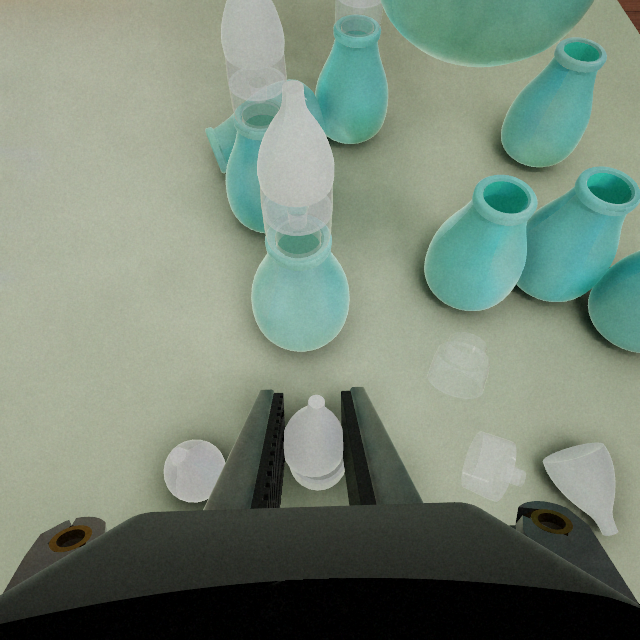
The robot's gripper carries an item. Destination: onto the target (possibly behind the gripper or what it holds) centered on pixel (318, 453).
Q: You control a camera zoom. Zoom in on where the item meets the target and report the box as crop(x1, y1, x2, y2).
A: crop(240, 370, 370, 500)
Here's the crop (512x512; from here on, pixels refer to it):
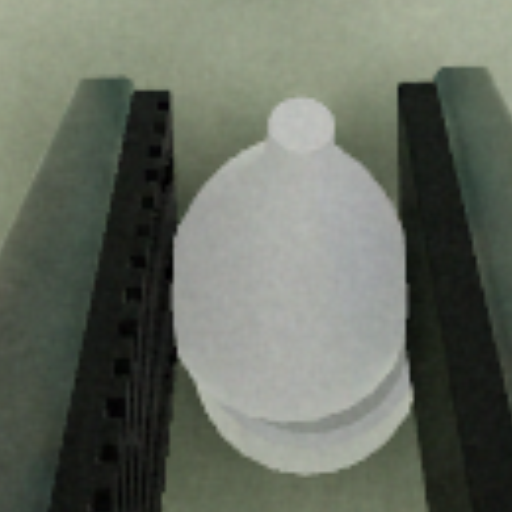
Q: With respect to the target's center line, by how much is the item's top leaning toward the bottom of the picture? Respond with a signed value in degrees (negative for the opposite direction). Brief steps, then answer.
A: Bottom at [288, 307]
20 mm back along its center line: [299, 171]
If it were straight, that would be at [289, 240]
The difference has a component of 72.2 px toward the top of the picture
At about 13.67 px/mm, that's 72.2 / 13.67 = 5.3 mm
Its top leans asin(5.3 / 20) = 15° that way, so its bottom points toward the bottom of the picture
So: -15
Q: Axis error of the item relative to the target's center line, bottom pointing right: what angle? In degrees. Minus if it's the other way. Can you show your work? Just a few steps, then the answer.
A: Bottom at [288, 307]
20 mm back along its center line: [299, 171]
If it were straight, that would be at [289, 240]
The difference has a component of 9.4 px right
At about 13.9 px/mm, that's 9.4 / 13.9 = 0.7 mm
Its top leans asin(0.7 / 20) = 2° that way, so its bottom points left
So: -2
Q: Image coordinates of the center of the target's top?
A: [308, 327]
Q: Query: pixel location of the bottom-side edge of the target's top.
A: [308, 449]
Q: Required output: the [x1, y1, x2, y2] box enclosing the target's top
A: [193, 213, 423, 447]
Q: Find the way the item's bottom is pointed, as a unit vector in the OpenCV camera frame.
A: [-0.05, 0.70, 0.71]
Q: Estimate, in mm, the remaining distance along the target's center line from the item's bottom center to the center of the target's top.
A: Hard to tell from nearly end-on: probably 3 to 19 mm. A side view would settle it.
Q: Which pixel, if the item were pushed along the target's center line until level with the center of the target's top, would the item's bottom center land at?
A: [287, 321]
